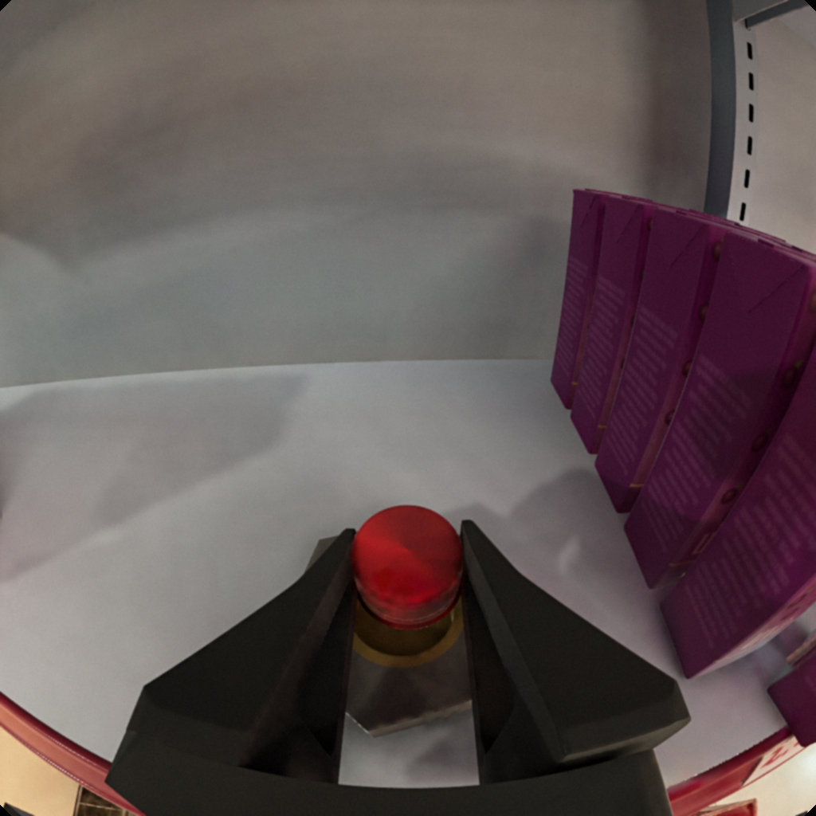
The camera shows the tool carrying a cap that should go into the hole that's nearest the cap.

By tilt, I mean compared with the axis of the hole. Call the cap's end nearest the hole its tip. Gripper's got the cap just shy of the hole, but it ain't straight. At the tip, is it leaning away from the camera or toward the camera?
Away
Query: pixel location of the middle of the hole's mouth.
(401, 608)
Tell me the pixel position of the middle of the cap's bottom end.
(408, 579)
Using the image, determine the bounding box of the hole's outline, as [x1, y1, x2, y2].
[349, 565, 454, 656]
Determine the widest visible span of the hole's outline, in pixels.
105
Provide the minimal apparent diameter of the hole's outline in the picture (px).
90
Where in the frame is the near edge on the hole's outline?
(404, 655)
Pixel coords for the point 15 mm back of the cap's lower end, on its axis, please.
(407, 559)
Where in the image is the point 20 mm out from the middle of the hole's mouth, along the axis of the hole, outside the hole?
(398, 579)
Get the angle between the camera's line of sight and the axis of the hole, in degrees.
26
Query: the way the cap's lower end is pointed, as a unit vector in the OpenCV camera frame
[0.02, 0.73, 0.69]
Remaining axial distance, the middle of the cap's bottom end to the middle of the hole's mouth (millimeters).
20.0 mm
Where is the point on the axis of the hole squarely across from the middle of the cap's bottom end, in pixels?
(398, 579)
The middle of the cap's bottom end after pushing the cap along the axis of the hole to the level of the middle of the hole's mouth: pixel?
(410, 607)
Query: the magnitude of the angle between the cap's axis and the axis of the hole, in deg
9
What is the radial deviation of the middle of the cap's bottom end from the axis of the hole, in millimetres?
3.1
